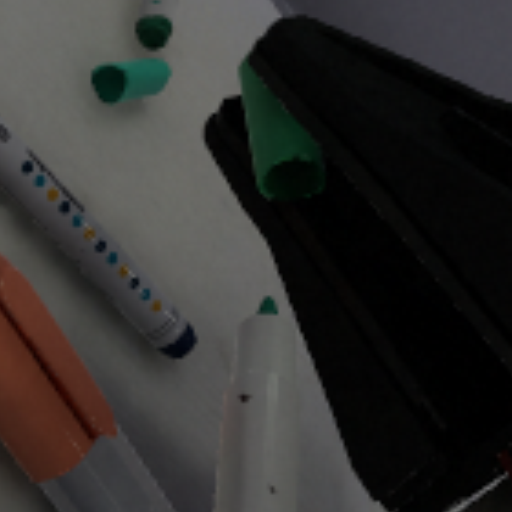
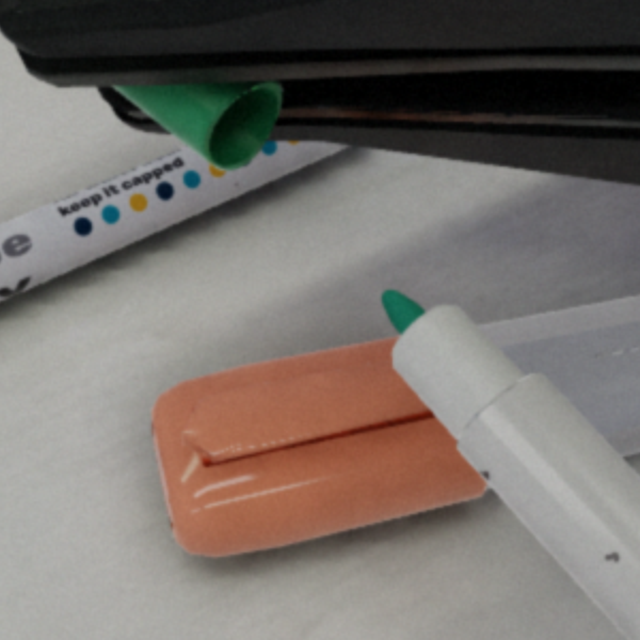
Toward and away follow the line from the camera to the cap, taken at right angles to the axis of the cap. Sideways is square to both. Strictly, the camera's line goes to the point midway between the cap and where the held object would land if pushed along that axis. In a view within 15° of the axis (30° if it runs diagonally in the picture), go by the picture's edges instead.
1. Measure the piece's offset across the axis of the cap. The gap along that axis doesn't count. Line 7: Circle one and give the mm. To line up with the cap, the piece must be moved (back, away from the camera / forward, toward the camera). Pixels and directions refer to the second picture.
Forward, toward the camera, 6.0 mm
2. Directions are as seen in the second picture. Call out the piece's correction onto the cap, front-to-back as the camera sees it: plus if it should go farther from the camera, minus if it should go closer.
-6.0 mm
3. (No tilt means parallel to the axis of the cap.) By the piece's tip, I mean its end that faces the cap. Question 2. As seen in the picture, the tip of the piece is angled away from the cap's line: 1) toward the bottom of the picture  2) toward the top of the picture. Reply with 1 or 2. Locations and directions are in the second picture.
2
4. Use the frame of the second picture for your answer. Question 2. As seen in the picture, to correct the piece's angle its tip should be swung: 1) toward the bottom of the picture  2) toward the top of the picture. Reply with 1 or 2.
1
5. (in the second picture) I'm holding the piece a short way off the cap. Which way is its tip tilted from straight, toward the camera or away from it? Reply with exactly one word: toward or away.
toward
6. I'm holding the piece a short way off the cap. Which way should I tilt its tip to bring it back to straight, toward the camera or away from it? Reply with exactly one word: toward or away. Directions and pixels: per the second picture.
away
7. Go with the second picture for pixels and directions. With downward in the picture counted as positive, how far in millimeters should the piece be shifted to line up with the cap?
-4.7 mm
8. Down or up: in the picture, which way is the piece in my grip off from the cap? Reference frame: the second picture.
down
